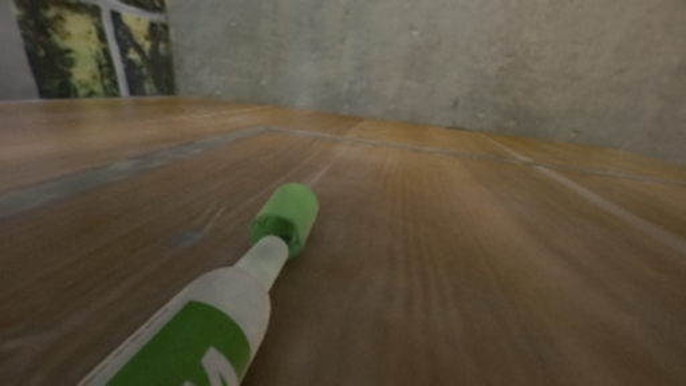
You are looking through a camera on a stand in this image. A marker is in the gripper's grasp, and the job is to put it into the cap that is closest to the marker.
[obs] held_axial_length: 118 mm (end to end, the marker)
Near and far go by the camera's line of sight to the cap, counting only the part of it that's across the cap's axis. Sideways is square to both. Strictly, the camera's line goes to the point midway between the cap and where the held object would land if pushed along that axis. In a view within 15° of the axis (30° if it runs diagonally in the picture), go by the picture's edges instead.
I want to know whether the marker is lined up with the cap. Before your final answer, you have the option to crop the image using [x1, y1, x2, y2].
[200, 160, 370, 330]
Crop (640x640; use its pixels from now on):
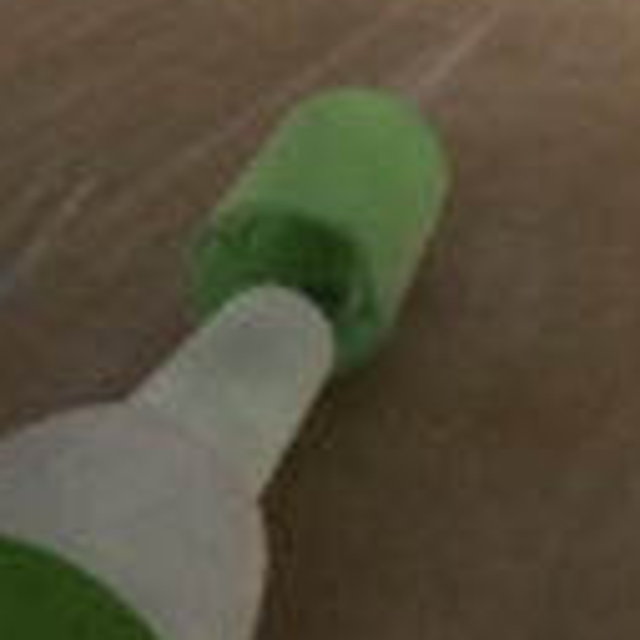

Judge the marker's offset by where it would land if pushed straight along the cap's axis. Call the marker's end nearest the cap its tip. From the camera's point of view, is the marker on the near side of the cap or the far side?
The near side.

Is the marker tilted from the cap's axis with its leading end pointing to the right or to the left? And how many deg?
Right, 5.1°

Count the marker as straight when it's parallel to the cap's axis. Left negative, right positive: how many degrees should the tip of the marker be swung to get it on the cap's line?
-5.1°

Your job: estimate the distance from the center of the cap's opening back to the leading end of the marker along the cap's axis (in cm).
0.17 cm

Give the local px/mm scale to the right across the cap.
13.6

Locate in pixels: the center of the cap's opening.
(286, 296)

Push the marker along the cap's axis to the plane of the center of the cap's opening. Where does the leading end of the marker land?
(331, 280)

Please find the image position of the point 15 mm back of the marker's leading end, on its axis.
(240, 407)

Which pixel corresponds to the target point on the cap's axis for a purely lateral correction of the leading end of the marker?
(279, 307)

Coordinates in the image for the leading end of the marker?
(326, 291)
